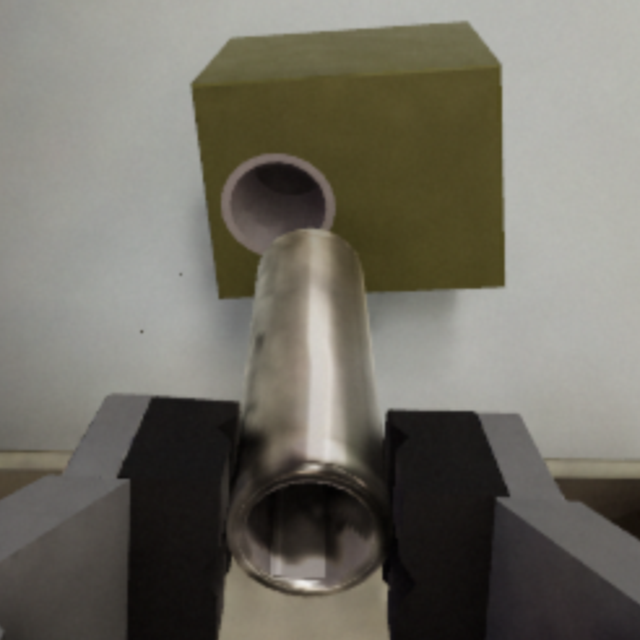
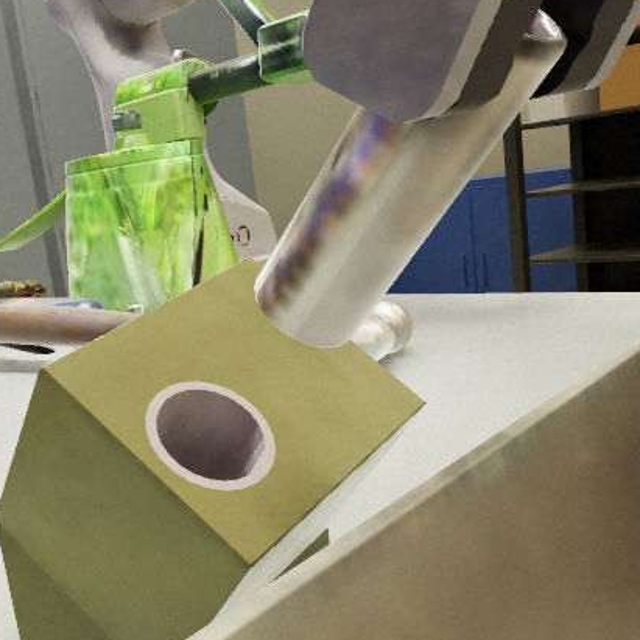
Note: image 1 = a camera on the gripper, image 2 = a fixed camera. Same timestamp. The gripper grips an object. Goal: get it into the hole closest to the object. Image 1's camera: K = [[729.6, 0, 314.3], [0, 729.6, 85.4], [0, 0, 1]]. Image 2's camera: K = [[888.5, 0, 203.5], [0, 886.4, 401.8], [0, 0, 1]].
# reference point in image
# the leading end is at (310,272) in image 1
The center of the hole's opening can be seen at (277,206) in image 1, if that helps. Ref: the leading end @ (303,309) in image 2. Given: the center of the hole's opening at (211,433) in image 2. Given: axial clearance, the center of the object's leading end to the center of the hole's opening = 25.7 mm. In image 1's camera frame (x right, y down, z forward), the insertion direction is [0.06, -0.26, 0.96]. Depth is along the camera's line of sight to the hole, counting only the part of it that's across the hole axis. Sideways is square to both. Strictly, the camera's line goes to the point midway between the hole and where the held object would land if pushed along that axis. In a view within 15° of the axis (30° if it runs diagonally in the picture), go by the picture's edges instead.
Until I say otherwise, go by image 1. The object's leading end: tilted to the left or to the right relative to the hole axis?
Left

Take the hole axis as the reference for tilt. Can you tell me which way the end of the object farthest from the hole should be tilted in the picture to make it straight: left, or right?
Left

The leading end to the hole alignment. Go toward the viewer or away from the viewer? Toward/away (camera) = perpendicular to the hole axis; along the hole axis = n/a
Away

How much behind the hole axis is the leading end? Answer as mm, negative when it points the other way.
-1.7

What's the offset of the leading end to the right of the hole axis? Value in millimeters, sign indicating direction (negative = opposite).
8.1

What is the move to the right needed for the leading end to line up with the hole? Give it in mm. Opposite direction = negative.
-8.1

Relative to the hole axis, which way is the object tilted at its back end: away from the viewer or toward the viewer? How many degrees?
Away, 0.9°

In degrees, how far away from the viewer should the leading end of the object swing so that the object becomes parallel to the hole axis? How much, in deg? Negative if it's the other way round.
0.9
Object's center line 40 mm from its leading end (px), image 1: (309,461)
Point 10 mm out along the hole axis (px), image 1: (271,229)
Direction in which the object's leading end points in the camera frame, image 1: [0.00, -0.29, 0.96]
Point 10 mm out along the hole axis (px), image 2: (232,394)
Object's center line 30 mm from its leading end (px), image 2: (411,145)
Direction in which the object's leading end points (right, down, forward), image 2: [-0.39, 0.64, 0.67]
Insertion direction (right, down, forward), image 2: [-0.33, 0.63, 0.70]
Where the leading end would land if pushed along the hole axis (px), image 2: (242,414)
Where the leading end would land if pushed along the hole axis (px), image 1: (318,207)
